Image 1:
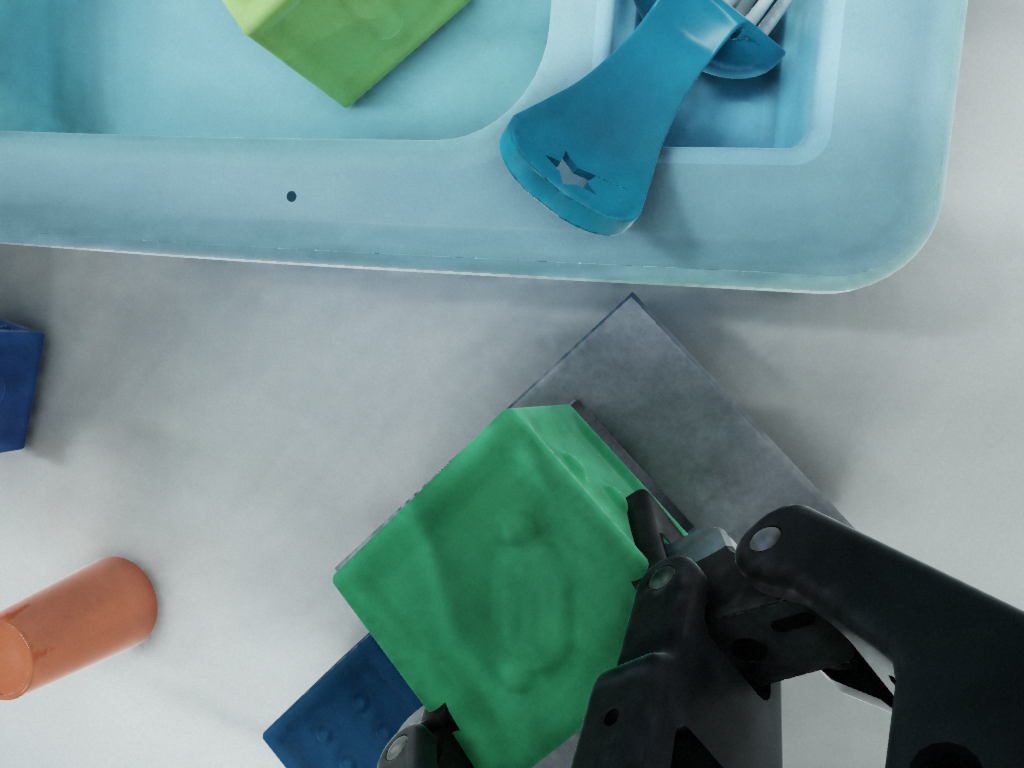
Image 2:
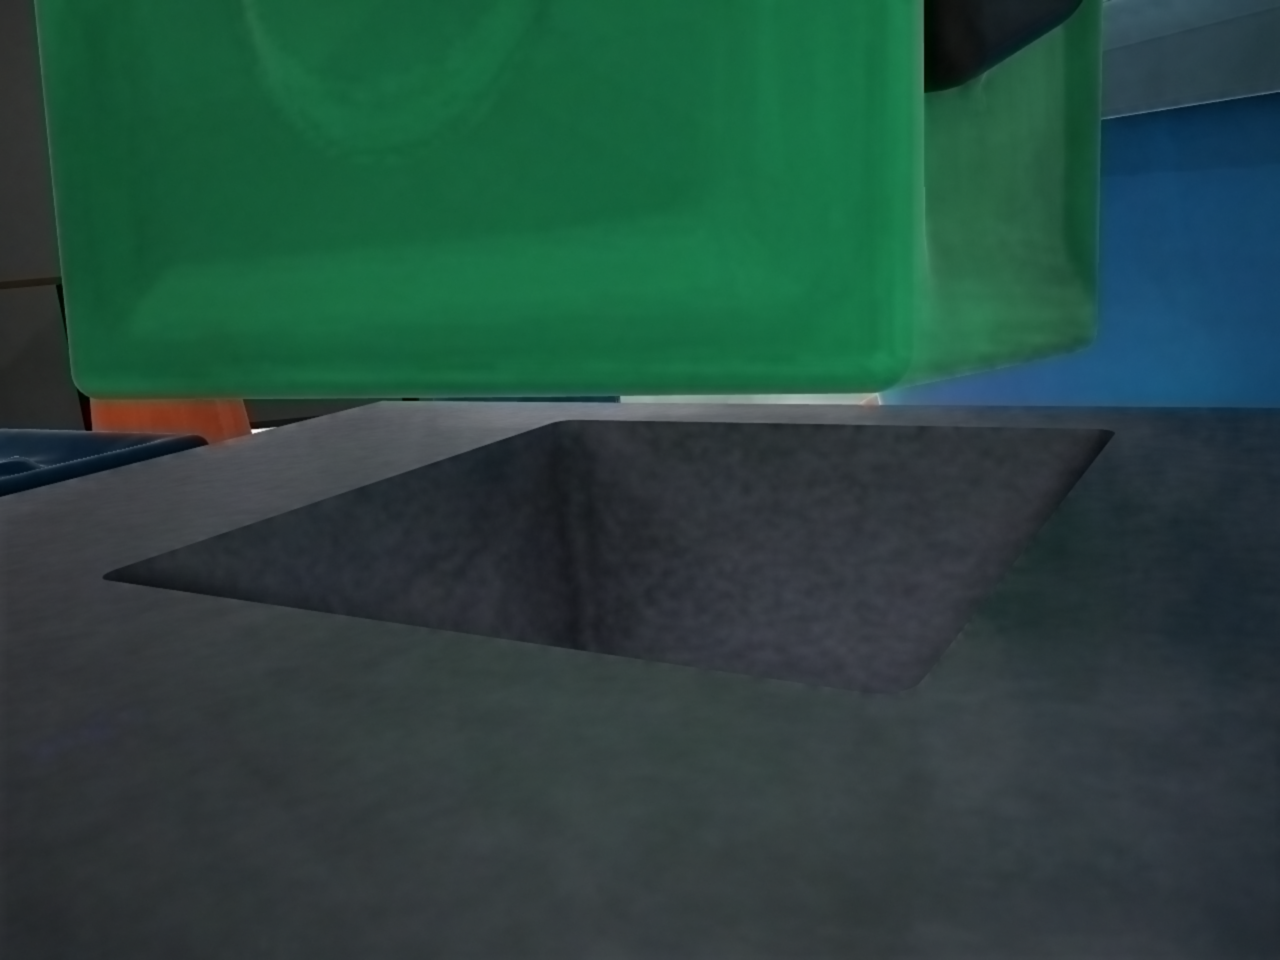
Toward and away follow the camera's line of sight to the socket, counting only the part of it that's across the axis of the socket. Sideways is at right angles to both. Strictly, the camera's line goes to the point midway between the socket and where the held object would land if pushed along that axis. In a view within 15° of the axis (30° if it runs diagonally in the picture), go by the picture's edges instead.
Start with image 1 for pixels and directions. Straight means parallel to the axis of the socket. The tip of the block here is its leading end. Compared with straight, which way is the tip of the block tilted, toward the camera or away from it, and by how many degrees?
Away from the camera, 2°
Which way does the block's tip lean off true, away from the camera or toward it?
Away
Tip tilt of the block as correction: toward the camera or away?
As correction, the tip should be tilted 2° toward the camera.
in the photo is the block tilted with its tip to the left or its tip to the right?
right
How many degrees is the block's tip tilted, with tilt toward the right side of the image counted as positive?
6°
